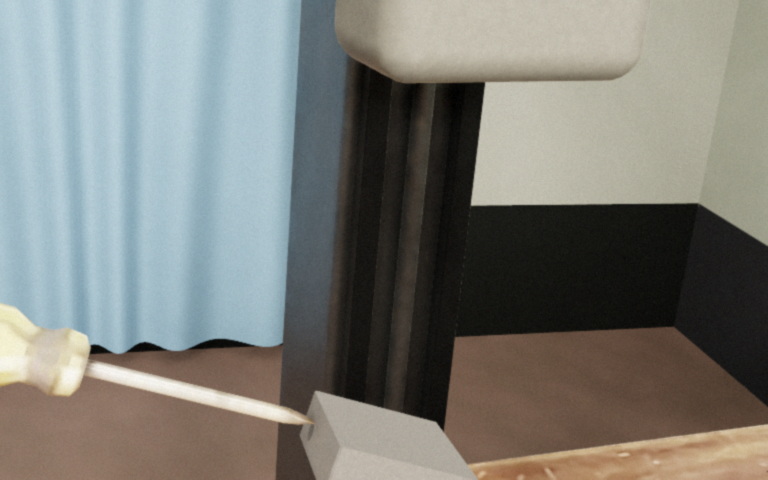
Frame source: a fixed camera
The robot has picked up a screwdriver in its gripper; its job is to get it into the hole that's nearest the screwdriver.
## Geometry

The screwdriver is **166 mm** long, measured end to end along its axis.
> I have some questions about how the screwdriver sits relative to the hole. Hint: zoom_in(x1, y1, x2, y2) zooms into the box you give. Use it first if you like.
zoom_in(230, 360, 350, 480)
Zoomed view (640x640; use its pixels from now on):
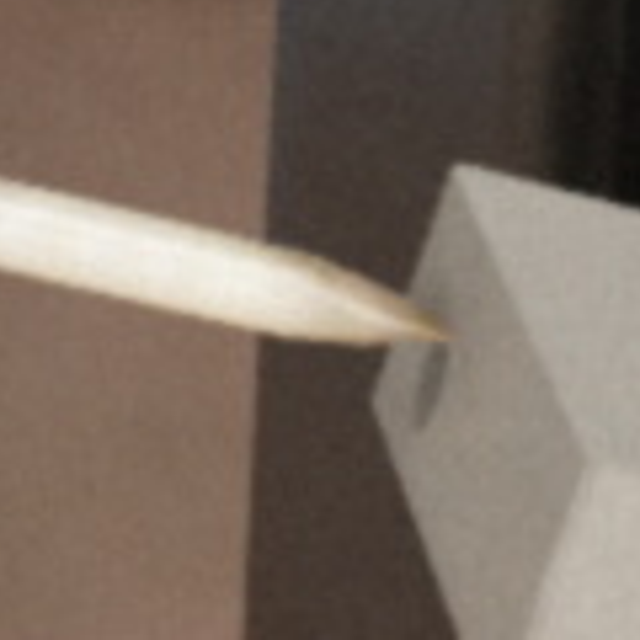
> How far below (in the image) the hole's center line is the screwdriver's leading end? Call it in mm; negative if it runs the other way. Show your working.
Leading end at (445, 331), hole at (430, 384)
Gap along the axis ≈ 0.8 mm
Pushed straight in, it lands at (459, 335)
Its miss has a component of 54.8 px up in the image
Scale that way ≈ 17.71 px/mm
Offset = 54.8 / 17.71 = 3.1 mm
Answer: -3.1
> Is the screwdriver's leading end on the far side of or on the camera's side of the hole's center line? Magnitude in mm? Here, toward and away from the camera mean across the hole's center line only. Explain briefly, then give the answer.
Leading end at (445, 331), hole at (430, 384)
Gap along the axis ≈ 0.8 mm
Pushed straight in, it lands at (459, 335)
Its miss has a component of 15.2 px towards the camera
Scale that way ≈ 4.34 px/mm
Offset = 15.2 / 4.34 = 3.5 mm
Answer: Camera's side, 3.5 mm
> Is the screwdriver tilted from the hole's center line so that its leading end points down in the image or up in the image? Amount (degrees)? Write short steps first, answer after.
Leading end at (445, 331)
20 mm back along its center line: (109, 250)
If it were straight, that would be at (111, 246)
The difference has a component of 3.6 px down in the image
At about 18.09 px/mm, that's 3.6 / 18.09 = 0.2 mm
Its tail end leans asin(0.2 / 20) = 1° that way, so its leading end points up in the image
Answer: Up, 1°
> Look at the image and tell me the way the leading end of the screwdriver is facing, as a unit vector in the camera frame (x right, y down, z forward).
[0.93, 0.27, 0.26]
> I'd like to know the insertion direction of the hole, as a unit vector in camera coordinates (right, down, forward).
[0.92, 0.28, 0.27]
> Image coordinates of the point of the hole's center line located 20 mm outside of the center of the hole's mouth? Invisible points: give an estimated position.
(99, 301)
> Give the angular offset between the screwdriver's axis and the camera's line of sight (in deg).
76°
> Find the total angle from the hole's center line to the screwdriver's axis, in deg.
1°
